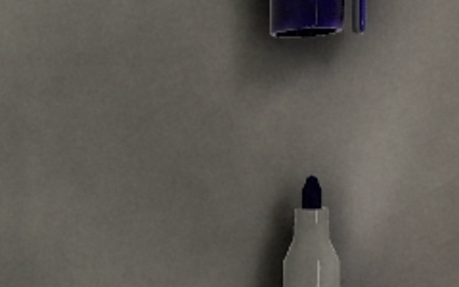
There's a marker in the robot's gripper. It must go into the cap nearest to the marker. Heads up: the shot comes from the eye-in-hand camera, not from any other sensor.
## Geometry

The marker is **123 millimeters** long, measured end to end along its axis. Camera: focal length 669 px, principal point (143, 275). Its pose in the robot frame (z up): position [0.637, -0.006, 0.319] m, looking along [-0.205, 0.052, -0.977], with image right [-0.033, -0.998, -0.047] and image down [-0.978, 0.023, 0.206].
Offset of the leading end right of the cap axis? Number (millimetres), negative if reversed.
1.8
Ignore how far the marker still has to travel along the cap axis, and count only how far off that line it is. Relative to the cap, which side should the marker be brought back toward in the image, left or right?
Left
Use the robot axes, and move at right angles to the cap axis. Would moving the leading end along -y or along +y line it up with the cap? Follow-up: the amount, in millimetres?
1.7 mm +y
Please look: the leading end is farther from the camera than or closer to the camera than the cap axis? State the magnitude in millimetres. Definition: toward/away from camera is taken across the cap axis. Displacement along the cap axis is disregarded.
Unclear from this view: somewhere between 6.0 mm closer and 7.0 mm farther. I'd look again from closer, or from another side.
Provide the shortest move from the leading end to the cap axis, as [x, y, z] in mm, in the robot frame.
[0.0, 1.7, -0.9]
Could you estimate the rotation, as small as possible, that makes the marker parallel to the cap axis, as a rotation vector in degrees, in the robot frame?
[0, -1, 0]
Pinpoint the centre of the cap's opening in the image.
(305, 32)
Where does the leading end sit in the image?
(311, 175)
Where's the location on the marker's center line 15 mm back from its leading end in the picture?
(311, 241)
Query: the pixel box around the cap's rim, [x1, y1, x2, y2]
[274, 27, 337, 36]
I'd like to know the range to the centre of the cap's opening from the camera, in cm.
15.8 cm
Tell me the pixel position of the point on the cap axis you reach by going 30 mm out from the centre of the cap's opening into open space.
(303, 172)
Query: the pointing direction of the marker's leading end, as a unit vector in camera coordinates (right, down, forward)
[-0.04, -0.98, -0.19]
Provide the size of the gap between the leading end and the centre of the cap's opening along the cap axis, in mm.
30.6
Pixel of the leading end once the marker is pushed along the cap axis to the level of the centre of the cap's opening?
(314, 31)
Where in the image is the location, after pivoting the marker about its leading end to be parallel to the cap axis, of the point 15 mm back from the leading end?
(310, 241)
